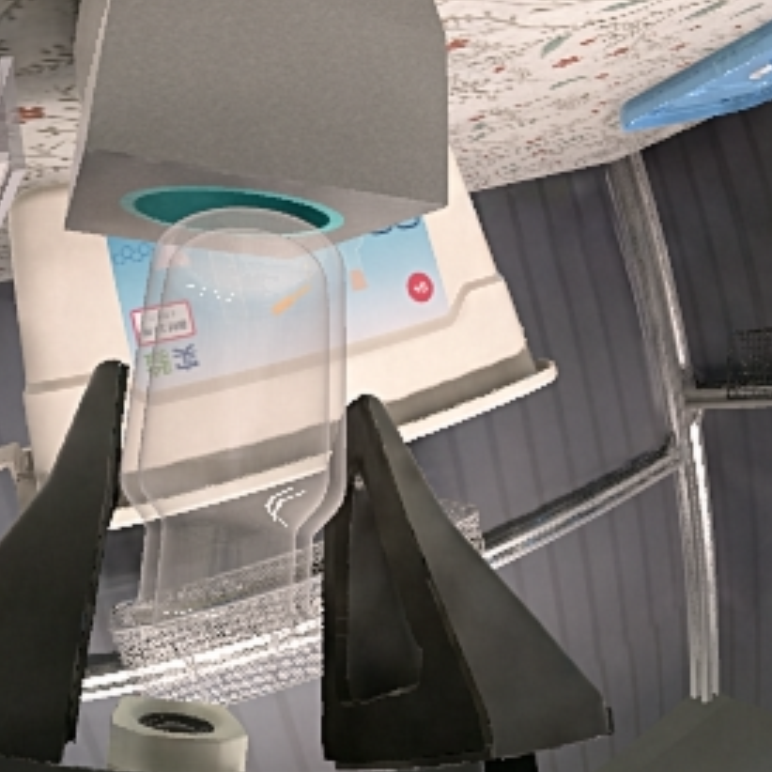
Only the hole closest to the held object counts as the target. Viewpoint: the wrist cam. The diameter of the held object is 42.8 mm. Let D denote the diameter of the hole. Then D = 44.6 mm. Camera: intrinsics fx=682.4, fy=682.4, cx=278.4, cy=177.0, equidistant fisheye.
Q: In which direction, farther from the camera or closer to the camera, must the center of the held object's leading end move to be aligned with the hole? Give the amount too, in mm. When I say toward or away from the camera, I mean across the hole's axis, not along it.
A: Hard to tell from this view: somewhere between 12.0 mm closer and 2.0 mm farther. I'd look again from closer, or from another side.
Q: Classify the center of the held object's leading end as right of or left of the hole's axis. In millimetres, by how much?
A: right, 4.7 mm
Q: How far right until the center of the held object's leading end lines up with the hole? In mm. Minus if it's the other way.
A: -4.7
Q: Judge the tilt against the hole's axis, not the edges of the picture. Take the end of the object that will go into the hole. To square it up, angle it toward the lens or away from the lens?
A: Toward the lens
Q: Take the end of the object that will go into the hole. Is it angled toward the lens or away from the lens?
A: Away from the lens
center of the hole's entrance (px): x=231, y=215
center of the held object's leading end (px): x=248, y=253
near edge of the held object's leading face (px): x=254, y=201
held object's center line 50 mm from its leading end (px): x=232, y=473
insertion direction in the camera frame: [0.07, -0.96, 0.26]
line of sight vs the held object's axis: 59 degrees
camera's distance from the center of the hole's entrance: 15.4 cm
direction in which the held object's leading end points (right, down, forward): [0.04, -0.79, 0.61]
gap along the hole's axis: 8.1 mm
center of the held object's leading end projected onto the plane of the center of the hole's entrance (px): x=251, y=217
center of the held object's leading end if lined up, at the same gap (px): x=228, y=250
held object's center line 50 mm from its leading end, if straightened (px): x=232, y=475
